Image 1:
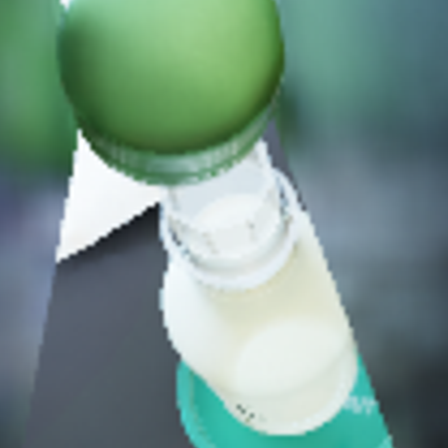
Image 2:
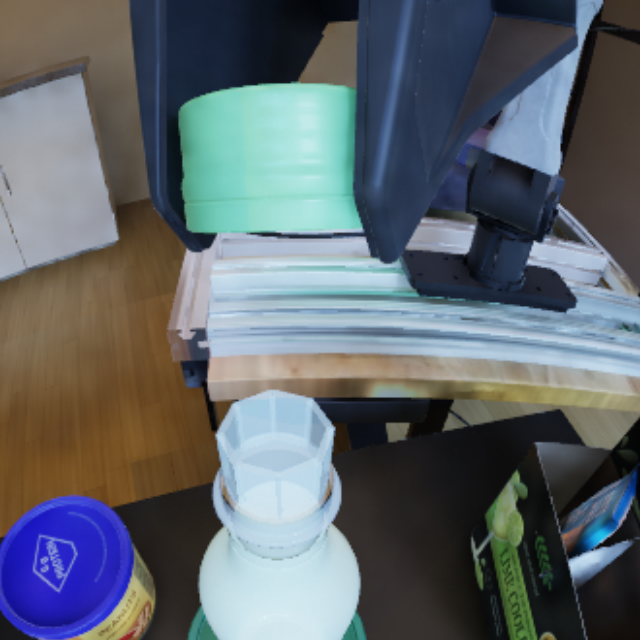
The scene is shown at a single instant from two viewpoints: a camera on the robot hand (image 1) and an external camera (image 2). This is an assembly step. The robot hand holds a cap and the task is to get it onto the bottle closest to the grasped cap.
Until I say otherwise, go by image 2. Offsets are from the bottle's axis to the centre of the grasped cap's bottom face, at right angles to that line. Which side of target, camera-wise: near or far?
Far.
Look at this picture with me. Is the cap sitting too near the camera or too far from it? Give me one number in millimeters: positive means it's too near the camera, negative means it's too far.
-5 mm
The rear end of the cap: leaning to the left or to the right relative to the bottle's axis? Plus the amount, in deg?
left, 2°
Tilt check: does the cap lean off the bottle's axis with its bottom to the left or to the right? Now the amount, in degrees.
right, 2°
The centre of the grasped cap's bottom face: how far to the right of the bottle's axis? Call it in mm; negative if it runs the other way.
2
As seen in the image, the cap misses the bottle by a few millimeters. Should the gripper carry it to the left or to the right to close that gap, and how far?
To the left, 2 mm
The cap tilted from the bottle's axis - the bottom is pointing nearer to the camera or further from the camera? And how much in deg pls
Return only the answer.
nearer, 19°
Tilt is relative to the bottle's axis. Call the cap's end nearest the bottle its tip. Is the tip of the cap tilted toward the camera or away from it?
toward
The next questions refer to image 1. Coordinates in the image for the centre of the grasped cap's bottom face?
[172, 87]
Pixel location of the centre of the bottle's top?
[214, 176]
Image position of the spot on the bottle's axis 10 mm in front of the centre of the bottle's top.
[203, 148]
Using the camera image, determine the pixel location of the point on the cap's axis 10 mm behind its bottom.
[171, 61]
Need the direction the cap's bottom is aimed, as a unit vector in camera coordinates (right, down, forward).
[0.02, 0.36, 0.93]
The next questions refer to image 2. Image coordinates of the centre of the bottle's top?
[275, 431]
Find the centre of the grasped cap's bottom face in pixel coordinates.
[287, 220]
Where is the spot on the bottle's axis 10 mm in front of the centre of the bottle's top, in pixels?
[274, 390]
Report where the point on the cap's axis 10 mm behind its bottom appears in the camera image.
[284, 147]
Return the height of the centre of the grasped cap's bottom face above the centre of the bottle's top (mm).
37 mm
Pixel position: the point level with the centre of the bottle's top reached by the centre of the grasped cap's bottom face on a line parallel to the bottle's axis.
[288, 409]
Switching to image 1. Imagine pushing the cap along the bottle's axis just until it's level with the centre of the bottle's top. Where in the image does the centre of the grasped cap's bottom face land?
[218, 206]
